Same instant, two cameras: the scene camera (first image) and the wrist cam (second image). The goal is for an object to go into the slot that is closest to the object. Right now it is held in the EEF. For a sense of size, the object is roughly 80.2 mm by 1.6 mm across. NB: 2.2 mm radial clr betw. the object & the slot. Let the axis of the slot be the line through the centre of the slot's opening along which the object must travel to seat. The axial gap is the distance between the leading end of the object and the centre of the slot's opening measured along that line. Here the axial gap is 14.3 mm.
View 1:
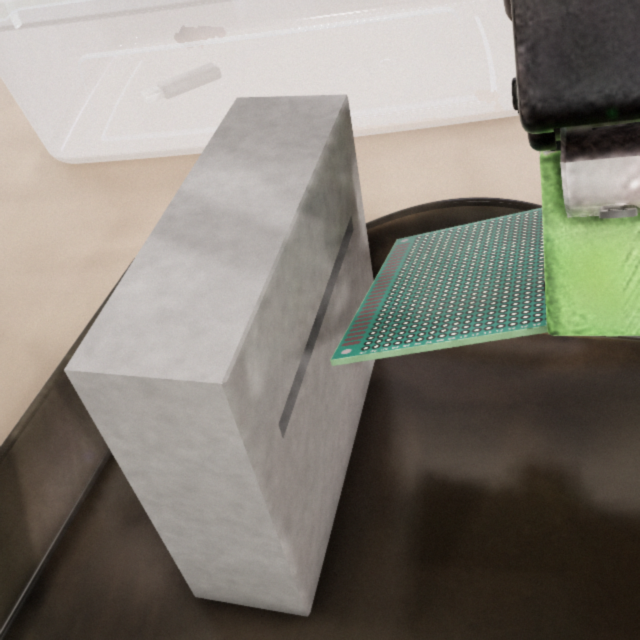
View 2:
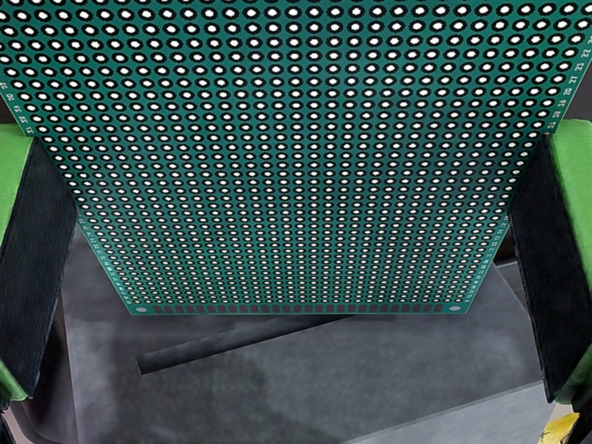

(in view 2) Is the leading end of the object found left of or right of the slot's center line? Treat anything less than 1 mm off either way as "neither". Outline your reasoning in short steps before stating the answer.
Leading end at [297, 311], slot at [298, 321]
Gap along the axis ≈ 14.3 mm
Pushed straight in, it lands at [299, 345]
Its miss has a component of 0.1 px right
Scale that way ≈ 3.88 px/mm
Offset = 0.1 / 3.88 = 0.0 mm
So: neither

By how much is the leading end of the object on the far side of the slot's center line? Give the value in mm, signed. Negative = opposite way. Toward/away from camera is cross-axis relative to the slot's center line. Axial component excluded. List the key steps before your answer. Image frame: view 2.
View 2: leading end at [297, 311], slot at [298, 321]
View 1: leading end at [369, 292], slot at [321, 312]
Let g be the gap along the axis, d the offset away from view 2's camera, and s the offset to the right in view 2
s ≈ 0.0 mm
In view 2 it looks 2.5 mm out along the axis: 0.58 g + 0.81 d = 2.5
In view 1 it looks 12.8 mm out along the axis: 0.96 g + 0.13 d - 0.24 s = 12.8
Solving: g = 14.3 mm, d = -7.2 mm
So: -7.2

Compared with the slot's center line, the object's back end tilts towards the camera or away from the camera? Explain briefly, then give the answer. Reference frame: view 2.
Leading end at [297, 311]
50 mm back along its center line: [292, 204]
If it were straight, that would be at [291, 152]
The difference has a component of 46.0 px towards the camera
At about 3.7 px/mm, that's 46.0 / 3.7 = 12.4 mm
Its back end leans asin(12.4 / 50) = 14° that way, so its leading end points away from the camera
So: towards

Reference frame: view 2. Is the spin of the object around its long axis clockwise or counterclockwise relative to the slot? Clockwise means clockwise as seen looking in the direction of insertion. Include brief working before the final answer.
Across its leading end, its midline runs from [131, 311] to [465, 310]
Matched to the slot, that would run from [134, 362] to [451, 263]
So it's rolled about 18° clockwise
So: clockwise
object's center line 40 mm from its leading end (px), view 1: [517, 263]
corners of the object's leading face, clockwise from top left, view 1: [396, 239], [397, 243], [331, 366], [329, 360]
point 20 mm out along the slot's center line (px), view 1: [391, 316]
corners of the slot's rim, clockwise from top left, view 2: [135, 356], [440, 272], [450, 288], [138, 375]
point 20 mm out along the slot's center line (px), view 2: [296, 272]
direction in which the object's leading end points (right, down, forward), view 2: [0.02, 0.49, 0.87]
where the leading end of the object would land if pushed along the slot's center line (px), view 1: [319, 289]

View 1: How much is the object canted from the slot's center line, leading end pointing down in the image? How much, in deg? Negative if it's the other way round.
13

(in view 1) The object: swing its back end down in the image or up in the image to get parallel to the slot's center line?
down
